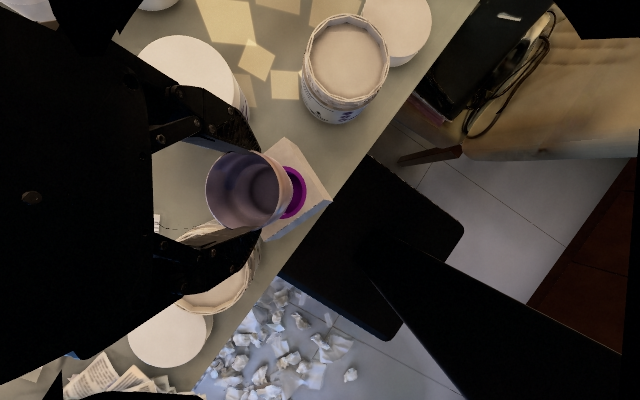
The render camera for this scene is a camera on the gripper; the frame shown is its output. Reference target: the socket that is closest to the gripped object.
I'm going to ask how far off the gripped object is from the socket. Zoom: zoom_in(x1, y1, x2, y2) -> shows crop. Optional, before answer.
zoom_in(210, 120, 320, 230)
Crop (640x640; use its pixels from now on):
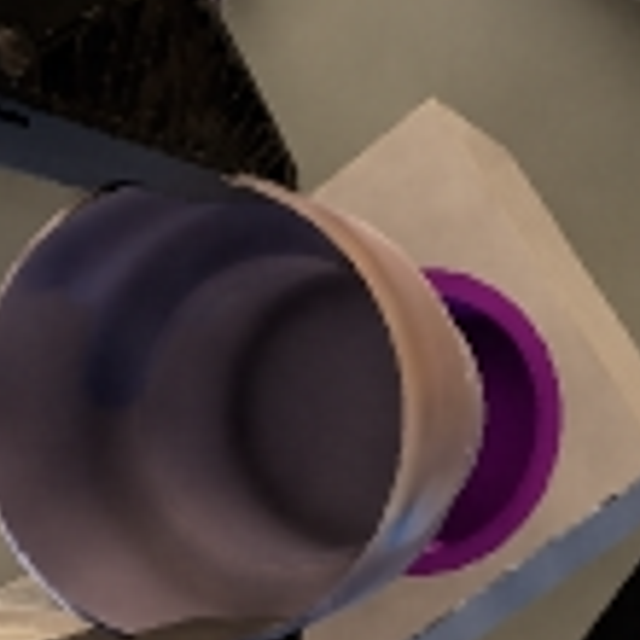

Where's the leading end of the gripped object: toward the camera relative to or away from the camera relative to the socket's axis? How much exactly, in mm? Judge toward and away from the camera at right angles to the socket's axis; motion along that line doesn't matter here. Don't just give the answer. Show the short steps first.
Leading end at (358, 410), socket at (417, 421)
Gap along the axis ≈ 21.4 mm
Pushed straight in, it lands at (415, 420)
Its miss has a component of 1.9 px away from the camera
Scale that way ≈ 4.87 px/mm
Offset = 1.9 / 4.87 = 0.4 mm
Final answer: Away, 0.4 mm

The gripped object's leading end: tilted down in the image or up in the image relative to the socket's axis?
Up

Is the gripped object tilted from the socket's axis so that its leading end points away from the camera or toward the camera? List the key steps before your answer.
If it were straight, the gripped object would be seen about 30° from end-on
It's seen about 23° from end-on
Its back end leans 30 - 23 = 7° toward the camera, so its leading end points away from the camera
Final answer: Away

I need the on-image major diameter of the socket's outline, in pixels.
257 px

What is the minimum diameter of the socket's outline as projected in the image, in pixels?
231 px

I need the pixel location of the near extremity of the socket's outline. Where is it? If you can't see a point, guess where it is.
(535, 443)

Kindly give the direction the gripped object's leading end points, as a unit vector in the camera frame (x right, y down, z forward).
[0.20, -0.05, 0.98]
